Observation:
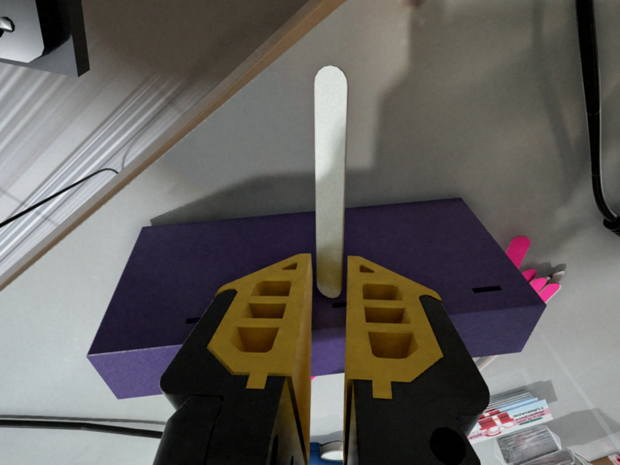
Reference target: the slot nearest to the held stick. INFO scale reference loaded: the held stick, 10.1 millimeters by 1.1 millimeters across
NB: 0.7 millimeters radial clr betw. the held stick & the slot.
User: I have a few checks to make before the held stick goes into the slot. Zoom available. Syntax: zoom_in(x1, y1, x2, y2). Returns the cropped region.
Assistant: zoom_in(250, 180, 380, 310)
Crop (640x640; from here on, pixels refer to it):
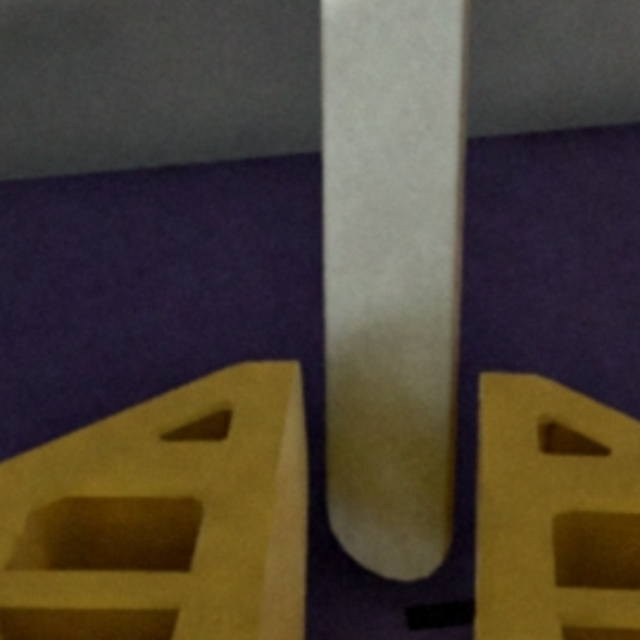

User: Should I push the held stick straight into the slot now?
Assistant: No. Tilt the held stick's tail end 8° closer to the camera, pivoting on its leading end. Turn it 34° counterclockwise, as seen from its tail end. Shift the held stick 7.1 mm right. Then slide it straight in.

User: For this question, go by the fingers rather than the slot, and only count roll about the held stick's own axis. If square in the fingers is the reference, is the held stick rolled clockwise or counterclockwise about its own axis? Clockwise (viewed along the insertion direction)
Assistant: Clockwise

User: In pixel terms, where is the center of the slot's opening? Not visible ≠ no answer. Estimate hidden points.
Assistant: (477,611)

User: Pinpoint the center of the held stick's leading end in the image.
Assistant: (388,573)

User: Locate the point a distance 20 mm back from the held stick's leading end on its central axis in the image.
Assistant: (390,359)

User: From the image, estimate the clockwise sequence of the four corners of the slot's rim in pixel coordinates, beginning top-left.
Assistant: (403,606), (545,591), (552,615), (408,630)

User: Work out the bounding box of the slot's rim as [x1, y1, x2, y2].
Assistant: [403, 591, 552, 630]

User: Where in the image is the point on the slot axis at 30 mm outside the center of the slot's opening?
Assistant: (488,322)

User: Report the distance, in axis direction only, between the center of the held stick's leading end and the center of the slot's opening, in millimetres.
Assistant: 3.9

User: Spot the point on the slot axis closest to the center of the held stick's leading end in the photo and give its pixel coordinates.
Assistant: (478,577)

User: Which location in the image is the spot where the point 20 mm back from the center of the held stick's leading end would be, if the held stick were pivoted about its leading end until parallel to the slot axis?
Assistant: (386,383)

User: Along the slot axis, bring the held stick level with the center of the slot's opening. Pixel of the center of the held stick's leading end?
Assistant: (388,606)

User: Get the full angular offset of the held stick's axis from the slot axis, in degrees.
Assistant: 8
